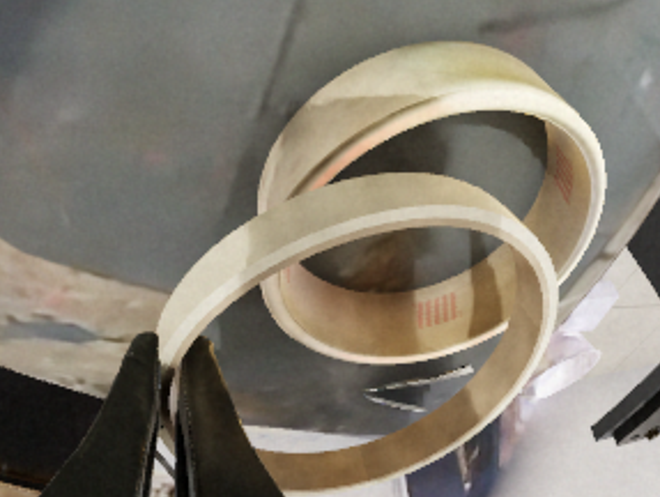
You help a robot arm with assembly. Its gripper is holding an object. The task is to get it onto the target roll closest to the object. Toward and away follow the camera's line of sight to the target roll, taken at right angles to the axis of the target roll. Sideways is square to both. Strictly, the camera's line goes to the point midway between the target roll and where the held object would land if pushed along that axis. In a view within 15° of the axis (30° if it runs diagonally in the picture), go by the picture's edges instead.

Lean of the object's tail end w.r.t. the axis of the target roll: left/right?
right

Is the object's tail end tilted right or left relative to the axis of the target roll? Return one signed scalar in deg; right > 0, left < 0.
9

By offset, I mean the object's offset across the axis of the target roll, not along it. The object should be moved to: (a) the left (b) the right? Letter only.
b

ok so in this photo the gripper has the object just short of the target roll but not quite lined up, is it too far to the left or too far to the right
too far to the left

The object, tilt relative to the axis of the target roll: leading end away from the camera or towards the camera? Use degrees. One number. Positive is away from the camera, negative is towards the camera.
7

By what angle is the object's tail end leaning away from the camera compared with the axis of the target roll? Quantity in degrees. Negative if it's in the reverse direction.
-7

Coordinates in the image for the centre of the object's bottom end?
(355, 351)

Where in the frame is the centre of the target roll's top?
(446, 259)

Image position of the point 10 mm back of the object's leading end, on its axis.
(367, 385)

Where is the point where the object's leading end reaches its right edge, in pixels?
(530, 265)

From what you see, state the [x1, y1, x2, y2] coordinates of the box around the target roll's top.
[259, 90, 604, 365]

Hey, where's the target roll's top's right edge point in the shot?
(607, 189)

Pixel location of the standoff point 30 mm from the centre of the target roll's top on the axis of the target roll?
(484, 362)

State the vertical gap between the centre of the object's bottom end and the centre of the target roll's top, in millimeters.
18.6

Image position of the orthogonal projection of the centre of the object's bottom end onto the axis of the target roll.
(469, 320)

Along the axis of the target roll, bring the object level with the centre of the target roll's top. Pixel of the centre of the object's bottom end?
(345, 288)

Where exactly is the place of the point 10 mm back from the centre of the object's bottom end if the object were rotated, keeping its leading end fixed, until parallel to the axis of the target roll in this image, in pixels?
(361, 390)

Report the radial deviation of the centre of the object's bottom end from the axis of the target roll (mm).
25.6
